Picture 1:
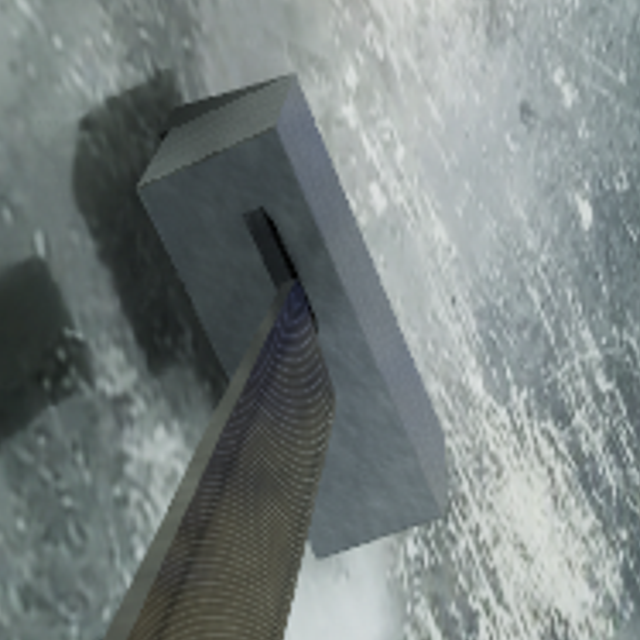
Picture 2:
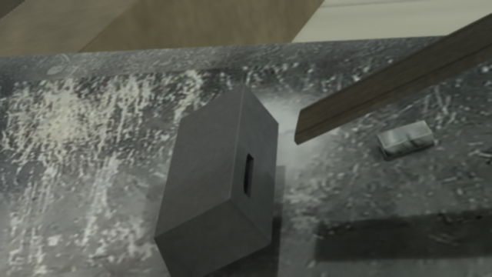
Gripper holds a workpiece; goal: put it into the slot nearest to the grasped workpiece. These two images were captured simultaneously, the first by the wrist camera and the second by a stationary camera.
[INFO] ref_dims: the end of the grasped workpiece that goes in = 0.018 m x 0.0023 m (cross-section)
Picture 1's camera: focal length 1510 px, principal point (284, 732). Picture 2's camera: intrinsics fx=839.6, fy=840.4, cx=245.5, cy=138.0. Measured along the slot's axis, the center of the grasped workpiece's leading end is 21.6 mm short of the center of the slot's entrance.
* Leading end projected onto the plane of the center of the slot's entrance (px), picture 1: (324, 285)
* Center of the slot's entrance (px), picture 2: (248, 174)
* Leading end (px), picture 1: (311, 346)
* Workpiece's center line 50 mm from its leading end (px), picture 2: (452, 51)
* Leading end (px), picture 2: (298, 126)
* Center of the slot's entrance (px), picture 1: (283, 275)
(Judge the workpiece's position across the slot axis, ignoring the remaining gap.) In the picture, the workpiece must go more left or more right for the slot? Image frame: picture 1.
More left
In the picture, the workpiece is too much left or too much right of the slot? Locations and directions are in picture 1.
Too much right
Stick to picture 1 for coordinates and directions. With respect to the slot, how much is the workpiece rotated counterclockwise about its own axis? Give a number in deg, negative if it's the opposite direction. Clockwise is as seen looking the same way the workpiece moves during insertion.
-6
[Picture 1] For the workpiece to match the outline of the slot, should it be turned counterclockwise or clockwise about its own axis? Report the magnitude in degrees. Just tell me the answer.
Counterclockwise, 6°
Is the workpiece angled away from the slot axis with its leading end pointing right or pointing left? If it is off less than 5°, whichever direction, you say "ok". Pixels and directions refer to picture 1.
ok
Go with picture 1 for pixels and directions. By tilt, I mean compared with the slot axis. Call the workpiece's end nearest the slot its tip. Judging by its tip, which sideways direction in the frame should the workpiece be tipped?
Left
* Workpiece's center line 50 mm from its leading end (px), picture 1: (255, 519)
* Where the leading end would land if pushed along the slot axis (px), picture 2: (240, 157)
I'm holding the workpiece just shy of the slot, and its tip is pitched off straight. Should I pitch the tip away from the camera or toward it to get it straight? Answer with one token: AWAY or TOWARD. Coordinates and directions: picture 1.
TOWARD
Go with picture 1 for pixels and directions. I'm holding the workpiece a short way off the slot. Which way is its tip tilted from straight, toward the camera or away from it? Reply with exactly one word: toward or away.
away
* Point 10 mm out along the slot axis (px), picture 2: (275, 160)
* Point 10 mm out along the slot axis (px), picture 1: (276, 301)
